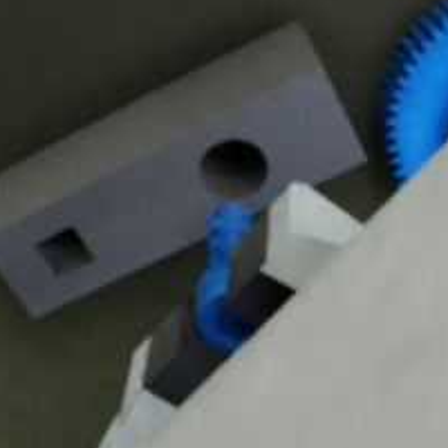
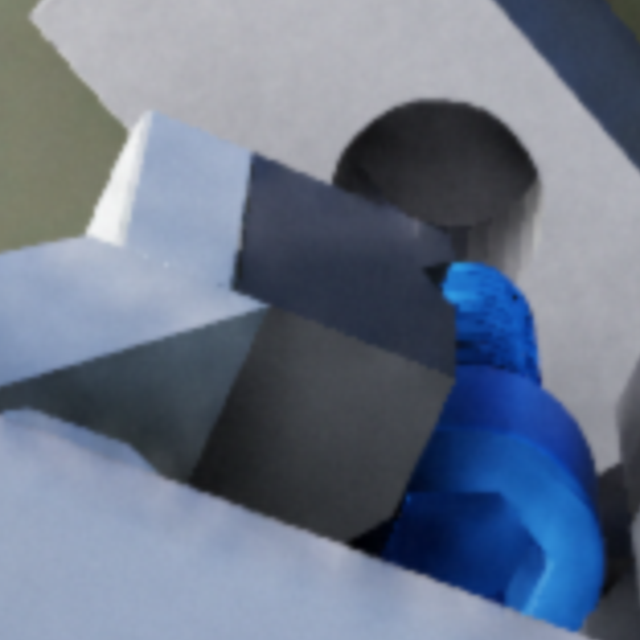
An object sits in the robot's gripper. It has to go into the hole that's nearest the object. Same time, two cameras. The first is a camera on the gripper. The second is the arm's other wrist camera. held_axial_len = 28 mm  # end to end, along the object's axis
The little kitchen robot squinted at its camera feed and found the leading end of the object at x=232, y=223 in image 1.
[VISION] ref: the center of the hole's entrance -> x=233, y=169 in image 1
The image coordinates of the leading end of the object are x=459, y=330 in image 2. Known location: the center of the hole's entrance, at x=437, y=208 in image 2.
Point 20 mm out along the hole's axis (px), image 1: x=242, y=221
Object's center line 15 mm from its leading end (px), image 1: x=236, y=273
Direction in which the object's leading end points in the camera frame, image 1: [-0.02, -0.55, 0.83]
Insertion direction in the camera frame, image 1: [-0.05, -0.51, 0.86]
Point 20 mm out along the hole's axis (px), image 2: x=415, y=327
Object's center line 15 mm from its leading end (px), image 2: x=461, y=446
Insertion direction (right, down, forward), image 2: [0.01, -0.15, 0.99]
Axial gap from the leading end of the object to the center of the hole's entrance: 17.4 mm
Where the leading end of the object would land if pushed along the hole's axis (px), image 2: x=473, y=226
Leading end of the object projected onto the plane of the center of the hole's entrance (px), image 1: x=225, y=178

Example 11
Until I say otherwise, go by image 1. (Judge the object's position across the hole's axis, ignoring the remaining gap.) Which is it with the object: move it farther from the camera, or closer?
Move it closer to the camera, 1.6 mm.

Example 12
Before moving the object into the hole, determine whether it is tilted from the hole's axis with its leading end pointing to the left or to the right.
Right

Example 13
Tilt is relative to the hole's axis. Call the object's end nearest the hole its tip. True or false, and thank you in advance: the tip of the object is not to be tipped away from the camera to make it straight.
False

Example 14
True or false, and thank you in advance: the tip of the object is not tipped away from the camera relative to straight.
True

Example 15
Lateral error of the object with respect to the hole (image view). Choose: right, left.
Left

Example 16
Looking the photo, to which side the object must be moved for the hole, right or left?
Right
